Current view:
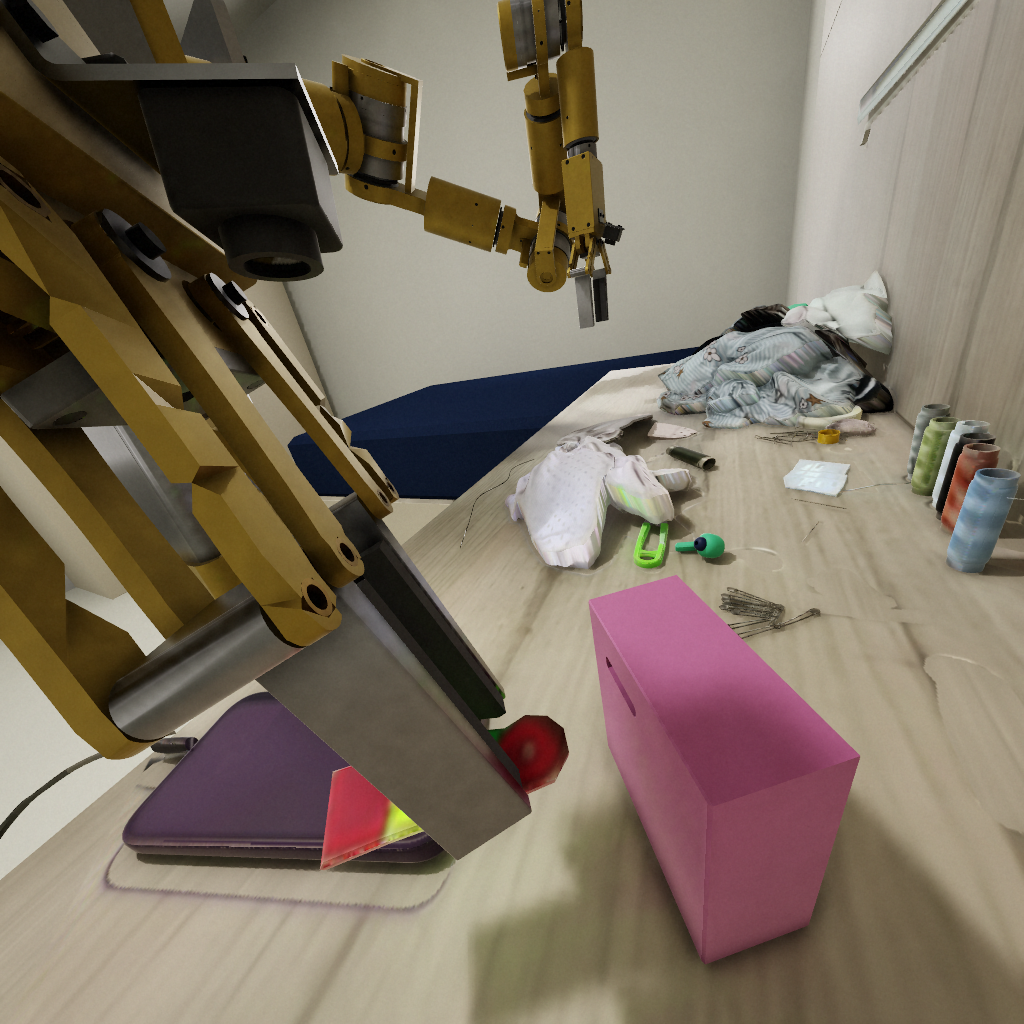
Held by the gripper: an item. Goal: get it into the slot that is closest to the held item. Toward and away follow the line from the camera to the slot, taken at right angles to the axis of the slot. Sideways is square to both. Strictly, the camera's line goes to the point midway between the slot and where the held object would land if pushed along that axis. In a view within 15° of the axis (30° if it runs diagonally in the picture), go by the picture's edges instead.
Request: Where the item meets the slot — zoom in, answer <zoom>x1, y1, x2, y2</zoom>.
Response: <zoom>200, 330, 740, 870</zoom>
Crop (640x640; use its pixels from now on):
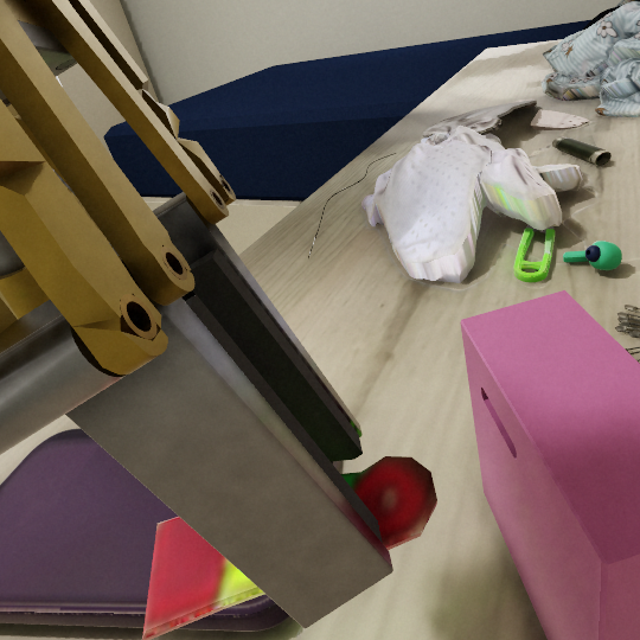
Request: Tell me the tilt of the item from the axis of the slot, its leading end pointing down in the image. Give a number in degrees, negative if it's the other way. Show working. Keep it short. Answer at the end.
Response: Leading end at (434, 484)
50 mm back along its center line: (240, 550)
If it were straight, that would be at (239, 546)
The difference has a component of 3.9 px down in the image
At about 4.84 px/mm, that's 3.9 / 4.84 = 0.8 mm
Its tail end leans asin(0.8 / 50) = 1° that way, so its leading end points up in the image
So: -1
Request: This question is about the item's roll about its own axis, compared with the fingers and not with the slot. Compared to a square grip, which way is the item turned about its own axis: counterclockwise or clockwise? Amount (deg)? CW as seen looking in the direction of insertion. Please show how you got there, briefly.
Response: Across its leading end, its midline runs from (428, 466) to (441, 504)
Square in the fingers, that would run from (429, 470) to (440, 499)
So it's rolled about 21° clockwise
So: clockwise, 21°
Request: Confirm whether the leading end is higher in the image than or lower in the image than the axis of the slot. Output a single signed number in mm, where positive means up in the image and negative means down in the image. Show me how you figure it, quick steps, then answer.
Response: Leading end at (434, 484), slot at (497, 421)
Gap along the axis ≈ 20.5 mm
Pushed straight in, it lands at (510, 460)
Its miss has a component of 41.8 px down in the image
Scale that way ≈ 4.37 px/mm
Offset = 41.8 / 4.37 = 9.6 mm
So: -9.6
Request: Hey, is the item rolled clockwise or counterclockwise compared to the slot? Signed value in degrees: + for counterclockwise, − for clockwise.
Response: -11
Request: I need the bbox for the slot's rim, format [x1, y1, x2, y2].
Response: [481, 387, 516, 458]
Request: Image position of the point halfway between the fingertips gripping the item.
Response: (332, 503)
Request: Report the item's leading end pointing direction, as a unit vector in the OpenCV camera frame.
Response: [0.96, -0.26, 0.10]
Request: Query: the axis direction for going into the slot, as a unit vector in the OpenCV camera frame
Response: [0.96, -0.25, 0.09]
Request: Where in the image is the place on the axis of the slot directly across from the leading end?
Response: (423, 443)
